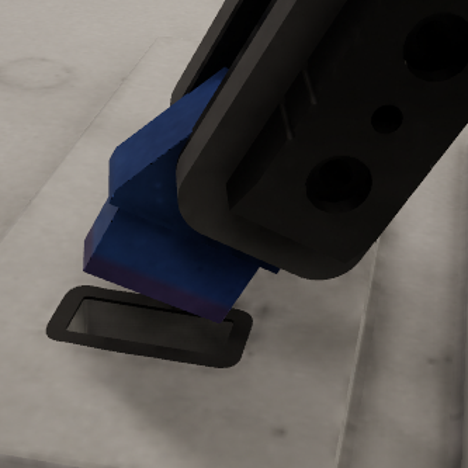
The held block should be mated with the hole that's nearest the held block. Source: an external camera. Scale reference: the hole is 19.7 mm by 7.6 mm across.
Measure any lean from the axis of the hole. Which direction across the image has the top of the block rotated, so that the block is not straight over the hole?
Right
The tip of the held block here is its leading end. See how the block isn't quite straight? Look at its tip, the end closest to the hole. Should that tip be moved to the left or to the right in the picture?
Right
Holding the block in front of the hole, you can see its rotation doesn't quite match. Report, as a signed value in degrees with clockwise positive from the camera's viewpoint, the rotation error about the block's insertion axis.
-18 degrees
